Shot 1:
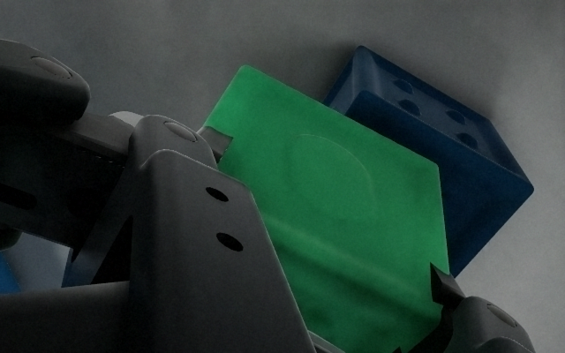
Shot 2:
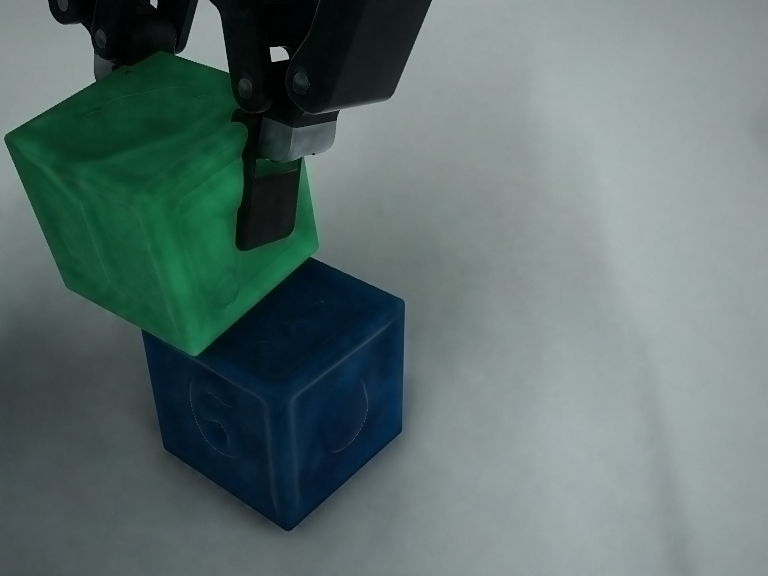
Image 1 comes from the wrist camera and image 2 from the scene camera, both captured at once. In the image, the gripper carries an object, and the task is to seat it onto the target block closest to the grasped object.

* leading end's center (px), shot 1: (296,190)
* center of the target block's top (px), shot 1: (391,217)
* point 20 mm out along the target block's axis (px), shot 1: (397,258)
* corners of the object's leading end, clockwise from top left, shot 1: (244,60), (441,163), (336,291), (173,212)
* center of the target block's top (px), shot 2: (273,306)
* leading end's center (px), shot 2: (194,269)
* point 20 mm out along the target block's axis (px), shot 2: (269,248)
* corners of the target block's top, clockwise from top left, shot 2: (136,314), (271,235), (407,298), (277,397)
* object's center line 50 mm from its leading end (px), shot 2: (153,124)
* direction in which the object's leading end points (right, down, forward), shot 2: [0.07, 0.74, 0.67]
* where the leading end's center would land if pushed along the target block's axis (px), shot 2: (195,279)
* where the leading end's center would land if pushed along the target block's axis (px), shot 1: (297,184)
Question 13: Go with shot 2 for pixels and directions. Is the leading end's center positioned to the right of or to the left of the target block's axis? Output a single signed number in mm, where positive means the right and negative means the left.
-21.7
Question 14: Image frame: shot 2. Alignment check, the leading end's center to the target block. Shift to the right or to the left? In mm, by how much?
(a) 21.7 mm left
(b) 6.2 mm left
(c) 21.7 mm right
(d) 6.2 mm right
c
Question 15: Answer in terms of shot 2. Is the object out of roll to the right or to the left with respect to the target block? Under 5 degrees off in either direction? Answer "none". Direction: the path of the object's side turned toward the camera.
none
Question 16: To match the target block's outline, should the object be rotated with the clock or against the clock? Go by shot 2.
with
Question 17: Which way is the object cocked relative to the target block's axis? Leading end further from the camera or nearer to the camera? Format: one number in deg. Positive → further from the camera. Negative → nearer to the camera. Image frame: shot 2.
5.6
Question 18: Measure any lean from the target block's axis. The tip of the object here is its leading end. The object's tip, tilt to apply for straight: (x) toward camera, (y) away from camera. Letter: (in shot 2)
x
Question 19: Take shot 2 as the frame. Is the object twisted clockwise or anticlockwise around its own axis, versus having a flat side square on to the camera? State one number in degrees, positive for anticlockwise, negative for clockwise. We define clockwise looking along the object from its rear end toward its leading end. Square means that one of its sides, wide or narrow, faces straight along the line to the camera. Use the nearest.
35.6
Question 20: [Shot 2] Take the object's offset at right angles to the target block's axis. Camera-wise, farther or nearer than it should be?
Farther
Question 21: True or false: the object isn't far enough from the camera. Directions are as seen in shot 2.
False
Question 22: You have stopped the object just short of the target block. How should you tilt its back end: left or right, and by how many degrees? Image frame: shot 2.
Right, 6.0°
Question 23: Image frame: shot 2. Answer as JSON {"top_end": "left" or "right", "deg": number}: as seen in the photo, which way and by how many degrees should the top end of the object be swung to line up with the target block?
{"top_end": "right", "deg": 6.0}
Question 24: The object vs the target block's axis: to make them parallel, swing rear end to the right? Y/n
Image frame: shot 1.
yes
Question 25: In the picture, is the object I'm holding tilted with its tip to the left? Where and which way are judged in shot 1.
No
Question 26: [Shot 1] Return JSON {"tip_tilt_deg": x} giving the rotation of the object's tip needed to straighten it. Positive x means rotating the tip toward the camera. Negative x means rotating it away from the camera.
{"tip_tilt_deg": -7.2}
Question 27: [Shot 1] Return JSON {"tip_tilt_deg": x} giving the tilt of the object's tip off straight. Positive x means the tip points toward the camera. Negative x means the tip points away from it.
{"tip_tilt_deg": 7.2}
